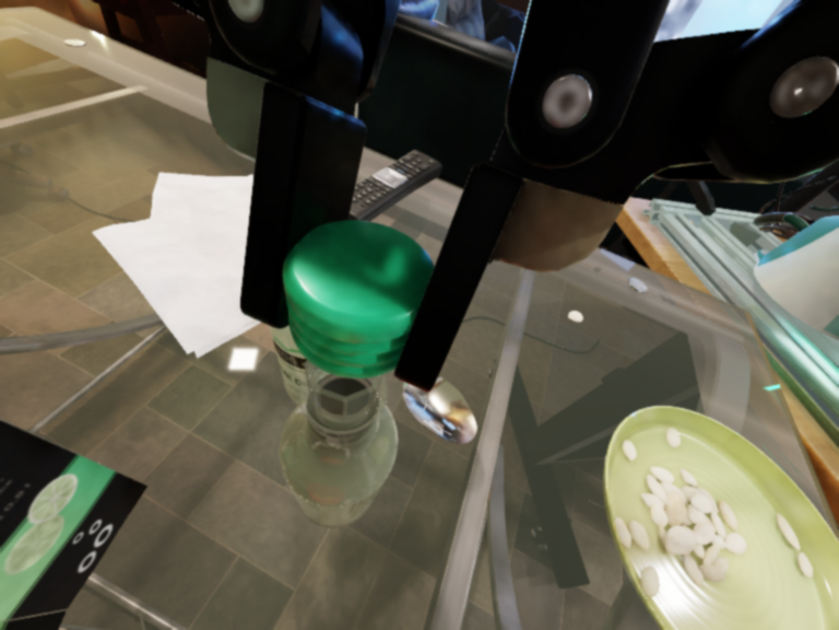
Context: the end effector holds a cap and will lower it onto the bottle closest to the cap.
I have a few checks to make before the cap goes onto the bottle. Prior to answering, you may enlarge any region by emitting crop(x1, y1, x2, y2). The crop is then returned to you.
crop(210, 180, 470, 440)
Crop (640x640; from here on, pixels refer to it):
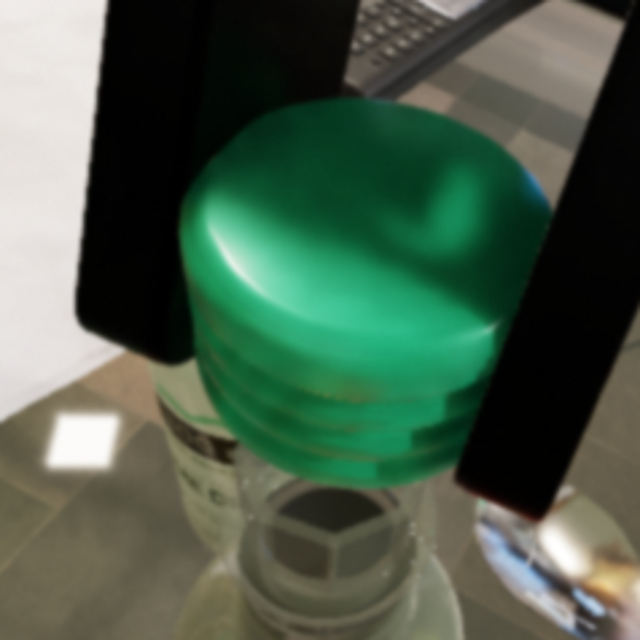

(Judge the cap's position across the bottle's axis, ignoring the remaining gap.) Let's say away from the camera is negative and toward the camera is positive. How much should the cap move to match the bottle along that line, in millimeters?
-1.9 mm

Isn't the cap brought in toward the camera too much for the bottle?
Yes

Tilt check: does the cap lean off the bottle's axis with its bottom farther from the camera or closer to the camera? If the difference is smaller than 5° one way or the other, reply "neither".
neither

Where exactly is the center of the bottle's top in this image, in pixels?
[336, 453]

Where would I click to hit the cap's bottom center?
[365, 353]

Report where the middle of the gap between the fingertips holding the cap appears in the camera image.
[367, 367]

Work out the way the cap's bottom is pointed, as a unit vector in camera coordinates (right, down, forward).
[-0.21, 0.61, 0.76]

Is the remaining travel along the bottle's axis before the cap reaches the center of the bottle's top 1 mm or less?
No

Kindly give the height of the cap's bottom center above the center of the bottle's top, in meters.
0.0210 m

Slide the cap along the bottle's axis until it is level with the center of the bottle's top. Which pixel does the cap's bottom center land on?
[353, 470]

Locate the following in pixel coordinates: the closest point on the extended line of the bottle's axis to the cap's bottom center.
[344, 333]
